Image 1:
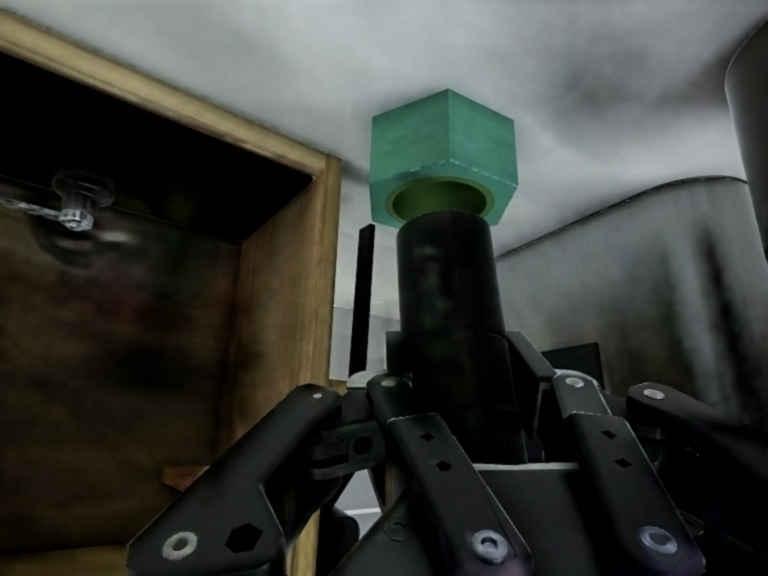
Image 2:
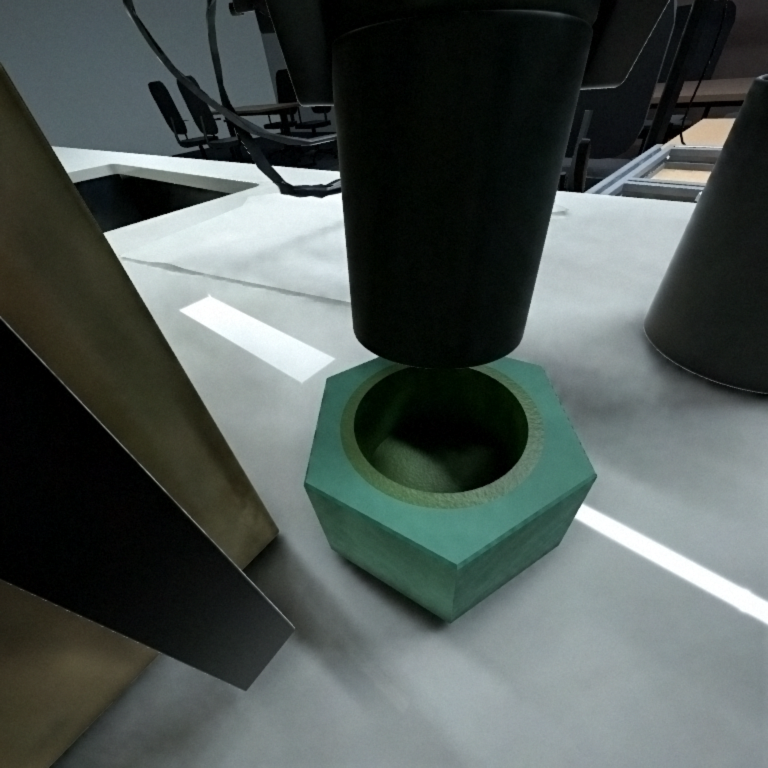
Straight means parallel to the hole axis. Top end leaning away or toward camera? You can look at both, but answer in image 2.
away
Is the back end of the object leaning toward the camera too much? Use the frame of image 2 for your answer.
No
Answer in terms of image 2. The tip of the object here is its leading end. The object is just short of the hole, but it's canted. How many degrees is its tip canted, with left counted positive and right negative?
+2.8°
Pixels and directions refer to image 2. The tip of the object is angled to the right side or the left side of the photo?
It is angled to the left side.
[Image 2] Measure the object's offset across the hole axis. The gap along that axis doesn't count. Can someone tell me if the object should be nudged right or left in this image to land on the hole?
It should be nudged right.
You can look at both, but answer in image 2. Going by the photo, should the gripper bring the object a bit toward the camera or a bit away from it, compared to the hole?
A bit toward the camera, 10.5 mm.
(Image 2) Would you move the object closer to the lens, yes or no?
Yes
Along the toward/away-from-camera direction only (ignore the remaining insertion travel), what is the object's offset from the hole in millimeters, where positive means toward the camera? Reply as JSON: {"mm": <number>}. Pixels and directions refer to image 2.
{"mm": -10.5}
